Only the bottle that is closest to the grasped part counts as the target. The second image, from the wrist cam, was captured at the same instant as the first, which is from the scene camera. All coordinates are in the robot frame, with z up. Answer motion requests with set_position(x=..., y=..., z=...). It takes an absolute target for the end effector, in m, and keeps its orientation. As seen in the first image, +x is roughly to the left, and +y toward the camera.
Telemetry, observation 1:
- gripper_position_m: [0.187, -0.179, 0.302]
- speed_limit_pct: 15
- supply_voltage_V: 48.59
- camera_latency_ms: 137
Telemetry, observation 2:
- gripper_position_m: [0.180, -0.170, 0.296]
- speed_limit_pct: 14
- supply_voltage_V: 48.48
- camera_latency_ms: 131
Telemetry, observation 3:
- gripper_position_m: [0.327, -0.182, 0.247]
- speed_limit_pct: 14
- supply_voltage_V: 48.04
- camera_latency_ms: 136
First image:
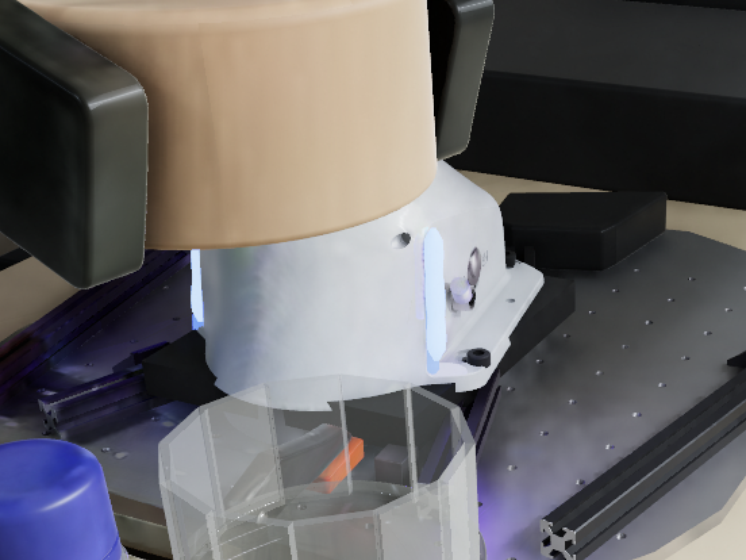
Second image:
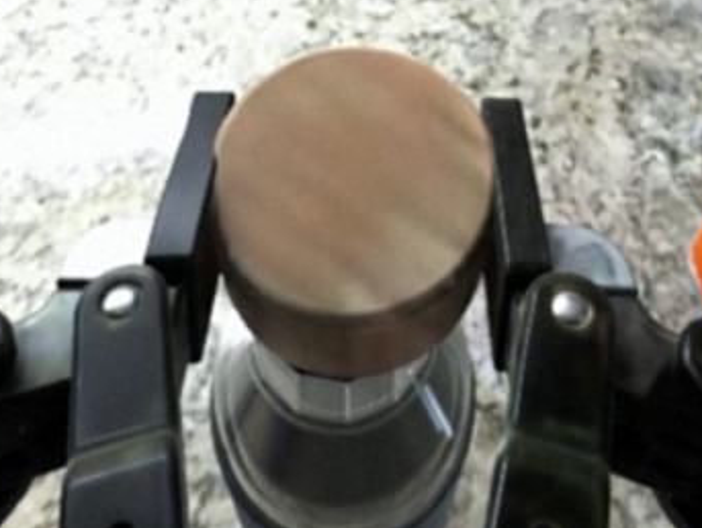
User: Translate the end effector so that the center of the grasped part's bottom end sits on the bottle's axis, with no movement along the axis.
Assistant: set_position(x=0.321, y=-0.180, z=0.247)
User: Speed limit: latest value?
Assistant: 14%
